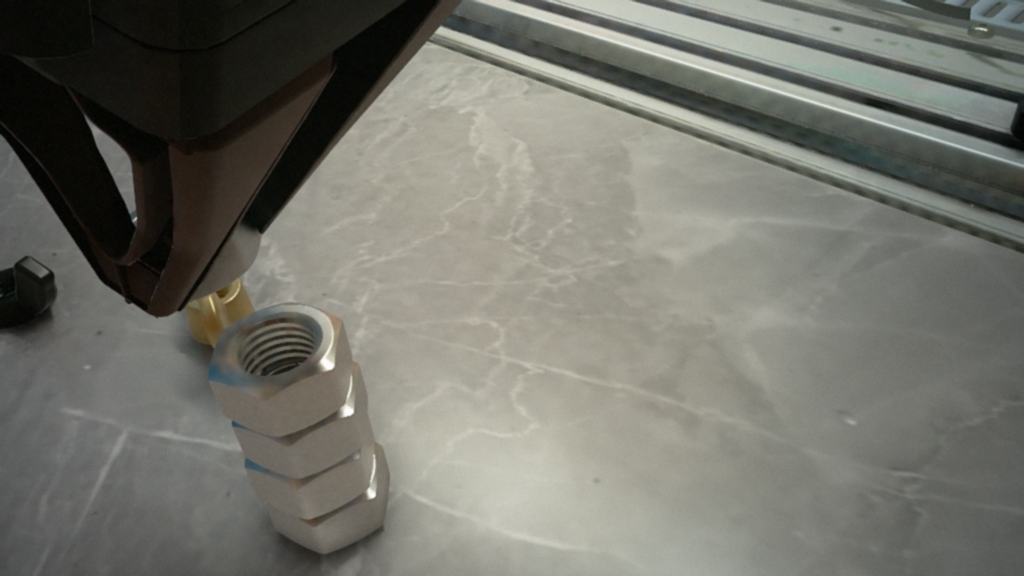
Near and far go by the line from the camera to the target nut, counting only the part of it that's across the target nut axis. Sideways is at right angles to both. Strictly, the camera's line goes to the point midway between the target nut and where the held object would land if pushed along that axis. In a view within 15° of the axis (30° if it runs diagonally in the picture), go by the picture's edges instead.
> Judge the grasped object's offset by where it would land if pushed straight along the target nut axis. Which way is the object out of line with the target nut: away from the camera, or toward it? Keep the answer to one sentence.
It is out of line away from the camera.
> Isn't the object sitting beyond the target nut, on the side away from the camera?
Yes
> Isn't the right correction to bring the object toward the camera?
Yes
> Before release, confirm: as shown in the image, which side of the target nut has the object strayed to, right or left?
Left
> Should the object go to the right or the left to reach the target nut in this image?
The right
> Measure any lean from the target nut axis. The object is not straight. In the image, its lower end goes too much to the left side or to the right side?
right
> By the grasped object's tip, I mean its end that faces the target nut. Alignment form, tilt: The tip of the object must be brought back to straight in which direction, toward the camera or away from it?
The tip must be brought back 8° away from the camera.
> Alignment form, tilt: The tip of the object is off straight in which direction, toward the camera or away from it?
The tip is off straight by 8° toward the camera.
